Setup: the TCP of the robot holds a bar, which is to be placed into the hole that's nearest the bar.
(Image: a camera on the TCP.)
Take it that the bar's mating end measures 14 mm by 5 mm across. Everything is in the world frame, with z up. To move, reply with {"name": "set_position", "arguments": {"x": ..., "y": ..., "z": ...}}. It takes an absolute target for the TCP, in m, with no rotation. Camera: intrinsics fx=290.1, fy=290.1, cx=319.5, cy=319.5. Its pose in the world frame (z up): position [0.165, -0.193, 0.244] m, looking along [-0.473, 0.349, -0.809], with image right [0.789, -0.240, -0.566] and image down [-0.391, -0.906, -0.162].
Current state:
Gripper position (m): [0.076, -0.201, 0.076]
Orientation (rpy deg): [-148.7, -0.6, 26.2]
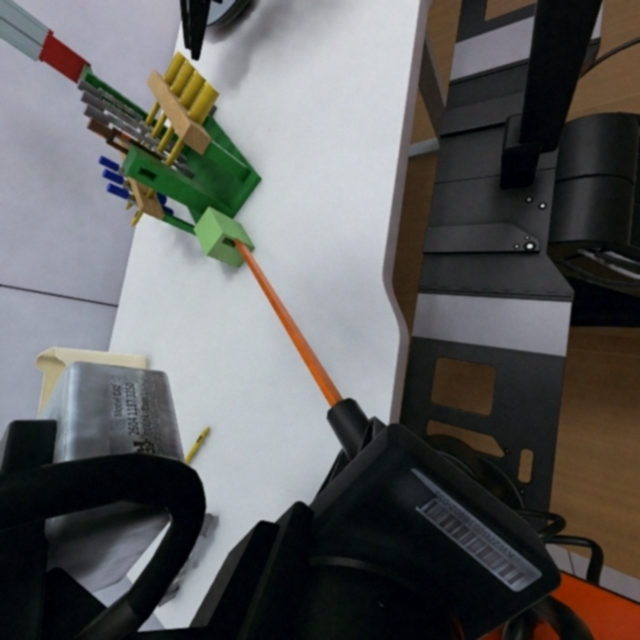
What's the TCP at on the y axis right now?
-0.201
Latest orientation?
[-148.7, -0.6, 26.2]
